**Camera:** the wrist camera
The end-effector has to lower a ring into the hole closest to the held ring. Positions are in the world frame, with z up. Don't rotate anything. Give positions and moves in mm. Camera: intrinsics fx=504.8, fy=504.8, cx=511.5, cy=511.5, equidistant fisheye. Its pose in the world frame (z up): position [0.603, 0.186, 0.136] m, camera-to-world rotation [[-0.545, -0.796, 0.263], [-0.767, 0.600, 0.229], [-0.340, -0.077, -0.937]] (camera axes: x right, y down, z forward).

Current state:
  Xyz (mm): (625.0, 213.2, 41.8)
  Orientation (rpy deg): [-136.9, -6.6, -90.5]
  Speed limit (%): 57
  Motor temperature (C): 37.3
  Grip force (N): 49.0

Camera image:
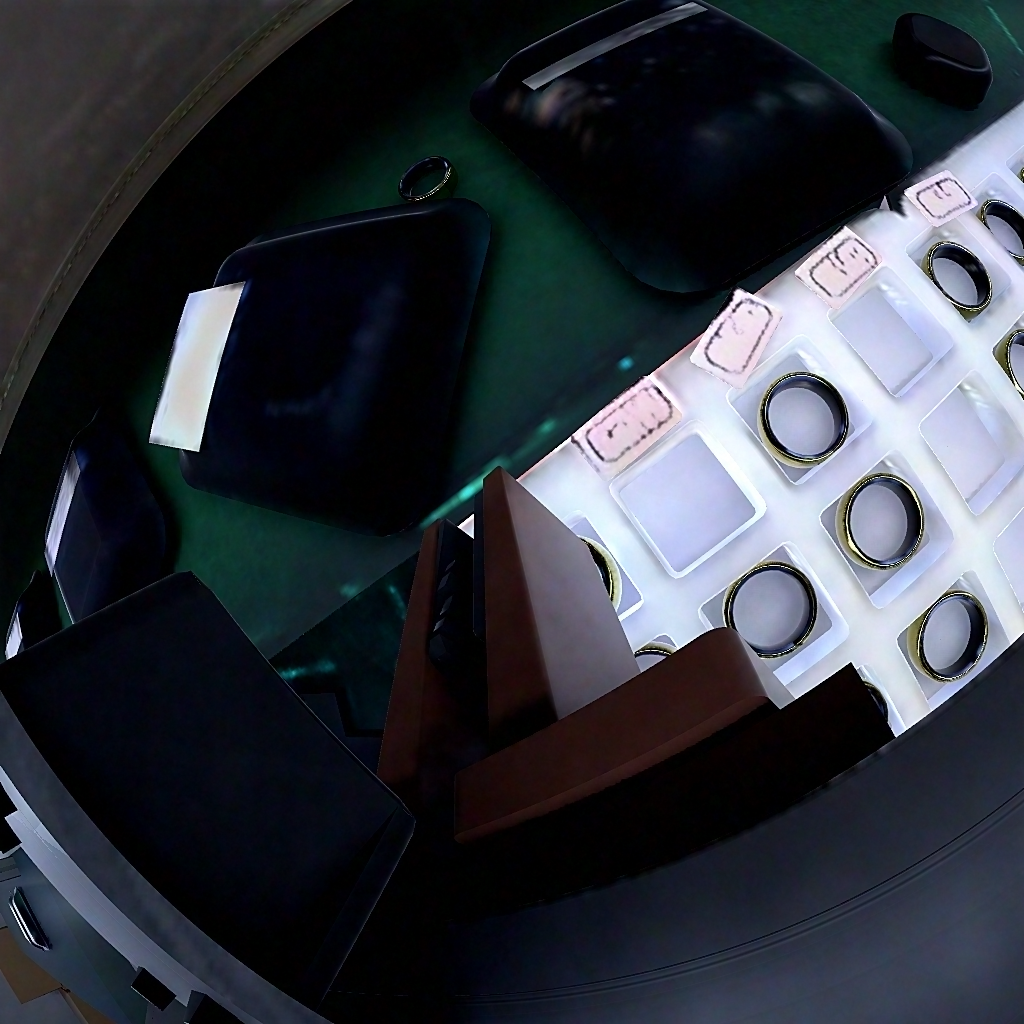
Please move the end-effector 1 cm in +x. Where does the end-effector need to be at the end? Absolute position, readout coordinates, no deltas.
(635.0, 213.2, 41.8)
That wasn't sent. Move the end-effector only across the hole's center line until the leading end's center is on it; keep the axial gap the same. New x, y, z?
(626.3, 216.1, 41.8)
